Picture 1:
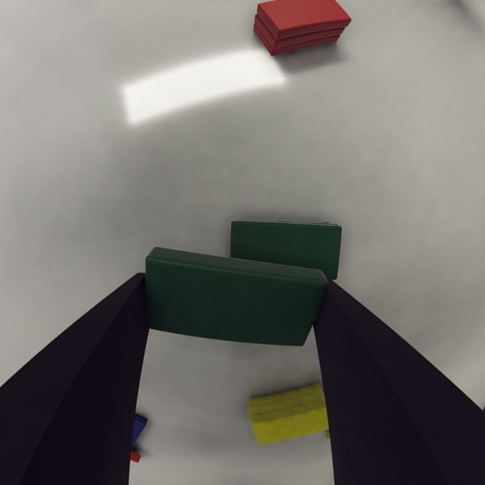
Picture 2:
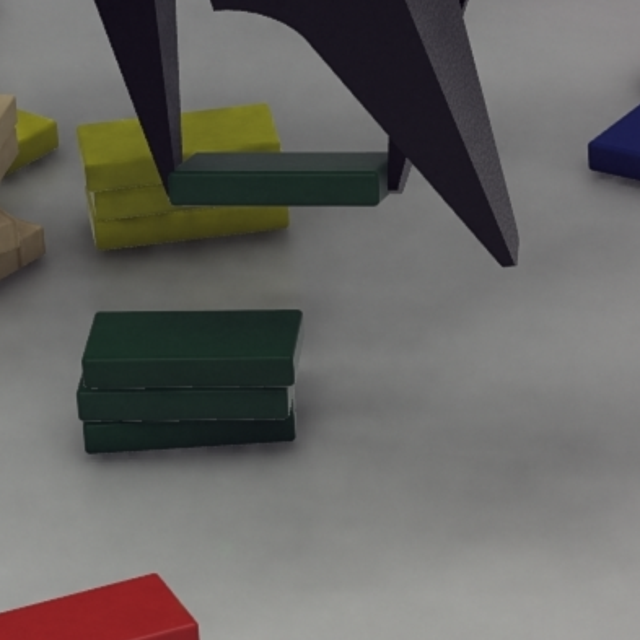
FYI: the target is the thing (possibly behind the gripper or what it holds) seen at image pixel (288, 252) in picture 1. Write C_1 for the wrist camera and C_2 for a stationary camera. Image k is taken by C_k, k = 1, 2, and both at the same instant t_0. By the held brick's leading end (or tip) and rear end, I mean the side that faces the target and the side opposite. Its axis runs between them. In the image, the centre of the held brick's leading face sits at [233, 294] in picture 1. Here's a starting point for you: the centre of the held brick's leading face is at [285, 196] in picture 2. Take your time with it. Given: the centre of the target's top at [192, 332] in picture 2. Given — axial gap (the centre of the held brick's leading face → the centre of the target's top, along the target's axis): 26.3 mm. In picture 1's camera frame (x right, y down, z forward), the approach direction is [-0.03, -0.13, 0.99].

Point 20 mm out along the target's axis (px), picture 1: [303, 264]
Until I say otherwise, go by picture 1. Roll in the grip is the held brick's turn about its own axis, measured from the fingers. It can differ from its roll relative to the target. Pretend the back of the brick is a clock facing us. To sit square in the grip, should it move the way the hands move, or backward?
It should move backward, 7.5°.
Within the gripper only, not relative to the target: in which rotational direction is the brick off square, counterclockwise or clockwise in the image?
Clockwise
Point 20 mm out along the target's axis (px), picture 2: [184, 242]
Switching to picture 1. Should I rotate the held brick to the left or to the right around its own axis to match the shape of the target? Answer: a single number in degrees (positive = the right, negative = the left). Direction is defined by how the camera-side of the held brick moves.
-7.0
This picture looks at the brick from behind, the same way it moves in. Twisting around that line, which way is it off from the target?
Clockwise.
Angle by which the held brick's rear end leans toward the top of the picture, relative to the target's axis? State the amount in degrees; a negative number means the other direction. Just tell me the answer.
-14.4
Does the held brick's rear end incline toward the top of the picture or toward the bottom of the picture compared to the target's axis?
Down
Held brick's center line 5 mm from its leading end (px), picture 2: [284, 171]
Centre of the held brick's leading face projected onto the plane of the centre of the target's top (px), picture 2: [294, 315]
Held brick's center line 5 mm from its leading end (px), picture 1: [233, 306]
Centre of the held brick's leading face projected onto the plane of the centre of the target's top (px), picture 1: [233, 270]
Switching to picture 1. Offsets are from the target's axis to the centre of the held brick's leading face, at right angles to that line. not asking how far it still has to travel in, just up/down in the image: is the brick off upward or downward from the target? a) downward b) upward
a
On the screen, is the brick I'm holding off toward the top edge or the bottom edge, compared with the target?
bottom
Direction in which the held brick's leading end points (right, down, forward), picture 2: [0.05, 0.97, 0.24]
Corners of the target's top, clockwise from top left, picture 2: [93, 309], [304, 306], [293, 357], [78, 359]
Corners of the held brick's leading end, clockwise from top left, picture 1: [153, 244], [322, 268], [298, 331], [153, 313]
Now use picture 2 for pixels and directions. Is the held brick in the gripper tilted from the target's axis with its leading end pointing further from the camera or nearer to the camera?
Nearer
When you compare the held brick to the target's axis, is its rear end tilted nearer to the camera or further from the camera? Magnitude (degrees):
Further, 14.3°
